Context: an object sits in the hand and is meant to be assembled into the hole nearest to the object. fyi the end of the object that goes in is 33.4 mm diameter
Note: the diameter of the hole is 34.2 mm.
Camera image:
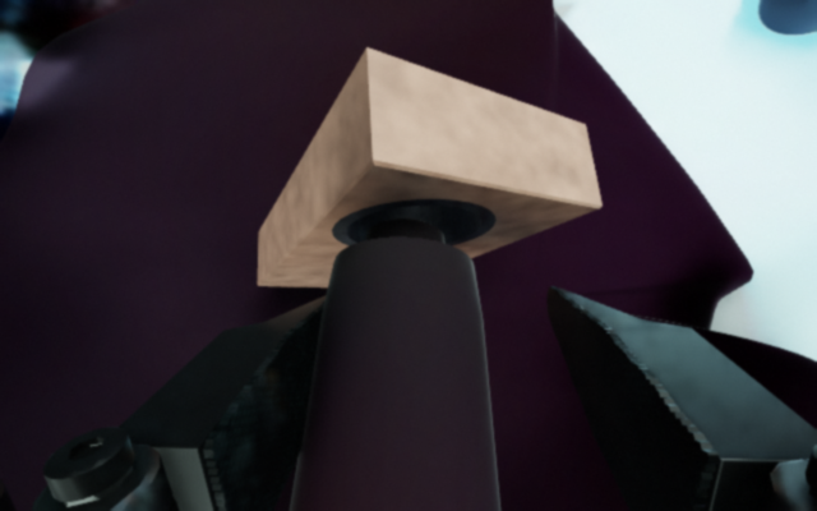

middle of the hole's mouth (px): [414, 230]
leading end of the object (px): [405, 235]
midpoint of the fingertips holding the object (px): [445, 298]
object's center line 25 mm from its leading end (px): [402, 339]
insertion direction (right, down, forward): [-0.07, -0.97, 0.25]
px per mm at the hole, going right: 3.9
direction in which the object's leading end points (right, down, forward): [0.02, -0.90, 0.43]
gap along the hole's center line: 3 mm
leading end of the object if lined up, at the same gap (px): [414, 241]
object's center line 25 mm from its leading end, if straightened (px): [412, 341]
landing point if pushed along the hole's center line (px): [404, 223]
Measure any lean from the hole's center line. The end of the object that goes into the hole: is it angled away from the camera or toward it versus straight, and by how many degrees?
Away from the camera, 11.3°
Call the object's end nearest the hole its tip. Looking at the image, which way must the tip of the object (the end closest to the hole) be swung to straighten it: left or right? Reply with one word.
left
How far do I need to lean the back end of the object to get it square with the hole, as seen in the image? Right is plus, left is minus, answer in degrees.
4.8°
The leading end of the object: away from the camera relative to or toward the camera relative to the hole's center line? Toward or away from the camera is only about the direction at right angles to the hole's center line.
toward
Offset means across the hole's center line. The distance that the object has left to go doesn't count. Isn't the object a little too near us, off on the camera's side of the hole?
Yes
